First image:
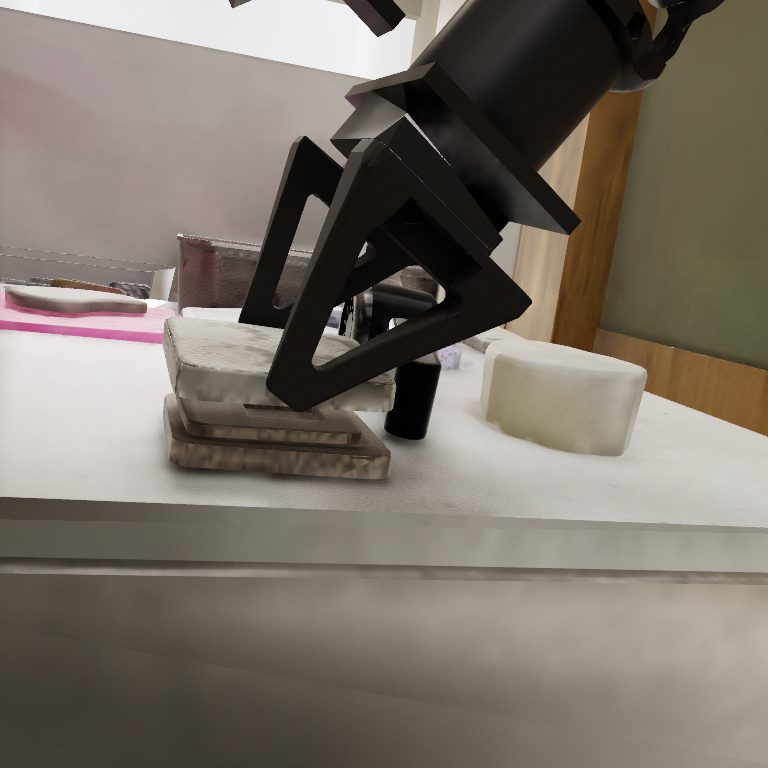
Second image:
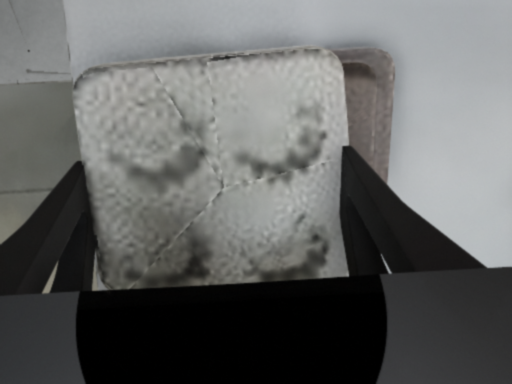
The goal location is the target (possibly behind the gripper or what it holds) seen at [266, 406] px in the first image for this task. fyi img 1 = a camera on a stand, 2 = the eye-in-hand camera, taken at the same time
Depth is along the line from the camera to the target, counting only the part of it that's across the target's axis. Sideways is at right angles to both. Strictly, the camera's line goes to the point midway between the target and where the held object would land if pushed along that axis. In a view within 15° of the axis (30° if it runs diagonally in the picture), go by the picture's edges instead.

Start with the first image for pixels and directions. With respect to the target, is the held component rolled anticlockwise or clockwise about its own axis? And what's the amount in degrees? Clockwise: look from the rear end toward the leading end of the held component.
4° anticlockwise
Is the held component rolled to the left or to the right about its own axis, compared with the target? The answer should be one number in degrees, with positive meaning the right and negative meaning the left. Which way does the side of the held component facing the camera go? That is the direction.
4
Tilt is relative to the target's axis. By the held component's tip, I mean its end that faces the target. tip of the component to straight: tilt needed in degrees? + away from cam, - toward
-4°
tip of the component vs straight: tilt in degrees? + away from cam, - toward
+4°
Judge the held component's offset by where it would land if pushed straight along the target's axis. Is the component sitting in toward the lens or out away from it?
in
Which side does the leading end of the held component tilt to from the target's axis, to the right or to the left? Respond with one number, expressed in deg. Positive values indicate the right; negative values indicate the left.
0
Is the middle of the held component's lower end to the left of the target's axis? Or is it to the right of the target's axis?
right
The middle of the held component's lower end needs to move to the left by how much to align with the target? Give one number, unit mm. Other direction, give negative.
3
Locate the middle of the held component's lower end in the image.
x=278, y=373
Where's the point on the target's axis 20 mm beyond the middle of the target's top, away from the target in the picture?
x=271, y=356
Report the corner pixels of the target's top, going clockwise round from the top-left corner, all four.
x=177, y=382, x=332, y=395, x=367, y=433, x=180, y=420
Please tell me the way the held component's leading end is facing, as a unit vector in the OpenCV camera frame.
[-0.15, 0.96, 0.25]
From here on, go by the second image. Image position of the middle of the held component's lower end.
x=219, y=180
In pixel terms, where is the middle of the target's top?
x=288, y=162
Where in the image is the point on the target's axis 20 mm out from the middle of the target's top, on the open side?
x=300, y=179
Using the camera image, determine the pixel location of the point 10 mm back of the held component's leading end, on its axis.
x=219, y=190
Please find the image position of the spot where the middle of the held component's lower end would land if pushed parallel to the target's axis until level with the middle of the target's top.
x=214, y=164
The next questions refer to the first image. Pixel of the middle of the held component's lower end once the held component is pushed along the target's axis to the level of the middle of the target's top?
x=272, y=422
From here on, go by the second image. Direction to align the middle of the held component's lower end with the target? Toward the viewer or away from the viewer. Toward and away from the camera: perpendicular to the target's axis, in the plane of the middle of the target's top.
away
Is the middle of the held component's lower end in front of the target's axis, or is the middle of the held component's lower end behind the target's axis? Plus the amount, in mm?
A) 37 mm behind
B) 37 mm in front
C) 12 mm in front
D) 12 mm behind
C
